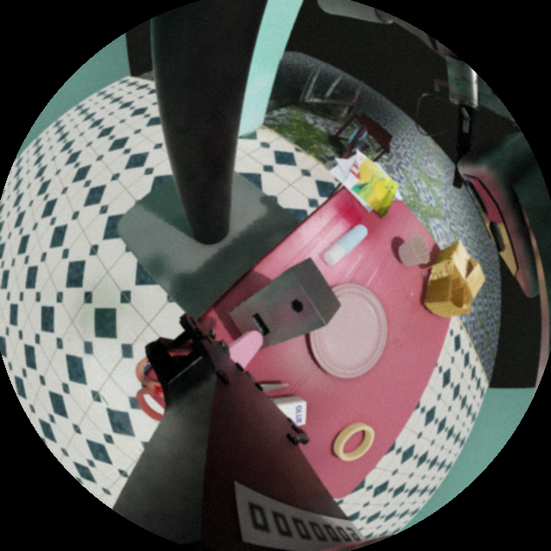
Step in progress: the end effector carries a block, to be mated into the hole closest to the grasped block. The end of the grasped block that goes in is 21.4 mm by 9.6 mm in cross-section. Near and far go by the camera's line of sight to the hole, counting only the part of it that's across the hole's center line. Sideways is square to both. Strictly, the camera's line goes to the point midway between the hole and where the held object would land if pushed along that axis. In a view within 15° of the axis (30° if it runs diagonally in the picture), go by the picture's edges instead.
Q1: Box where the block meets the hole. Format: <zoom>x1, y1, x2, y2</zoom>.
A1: <zoom>210, 290, 310, 390</zoom>
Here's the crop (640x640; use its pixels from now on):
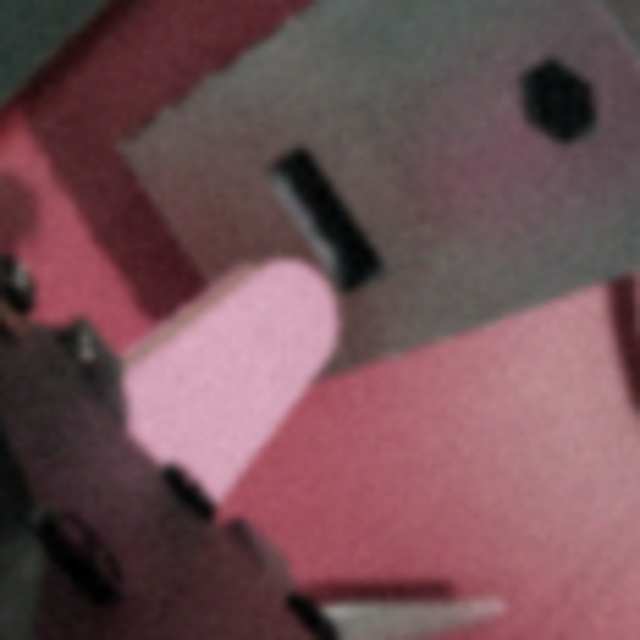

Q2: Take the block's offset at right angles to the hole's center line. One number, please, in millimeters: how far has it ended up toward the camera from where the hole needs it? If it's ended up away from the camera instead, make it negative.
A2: +5.6 mm

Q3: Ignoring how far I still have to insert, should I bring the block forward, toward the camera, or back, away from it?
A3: I should bring it back.

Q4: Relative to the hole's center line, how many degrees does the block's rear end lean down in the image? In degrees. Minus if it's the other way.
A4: 5.3

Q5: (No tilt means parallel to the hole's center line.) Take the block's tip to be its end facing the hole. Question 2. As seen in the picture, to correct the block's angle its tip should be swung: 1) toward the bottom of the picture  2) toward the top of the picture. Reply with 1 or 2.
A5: 1

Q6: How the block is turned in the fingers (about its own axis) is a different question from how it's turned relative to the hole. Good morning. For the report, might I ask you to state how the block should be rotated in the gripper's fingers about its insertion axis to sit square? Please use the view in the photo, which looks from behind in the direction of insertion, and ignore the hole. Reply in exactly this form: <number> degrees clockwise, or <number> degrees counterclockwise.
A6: 9.5 degrees counterclockwise

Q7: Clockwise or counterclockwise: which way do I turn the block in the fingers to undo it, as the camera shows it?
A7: counterclockwise

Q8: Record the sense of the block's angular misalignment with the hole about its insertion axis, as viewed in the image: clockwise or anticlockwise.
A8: clockwise

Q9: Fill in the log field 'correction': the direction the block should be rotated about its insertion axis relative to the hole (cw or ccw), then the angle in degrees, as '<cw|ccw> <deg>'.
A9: ccw 9.4
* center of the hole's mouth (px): (324,221)
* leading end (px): (307,287)
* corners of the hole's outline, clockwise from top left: (261,169), (304,144), (391,275), (344,294)
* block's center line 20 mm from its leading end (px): (225,368)
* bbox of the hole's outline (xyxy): [261, 144, 391, 294]
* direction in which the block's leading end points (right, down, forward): [0.50, -0.36, 0.78]
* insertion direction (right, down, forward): [0.57, -0.30, 0.76]
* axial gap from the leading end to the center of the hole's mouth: 14.6 mm
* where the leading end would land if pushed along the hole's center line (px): (367,239)
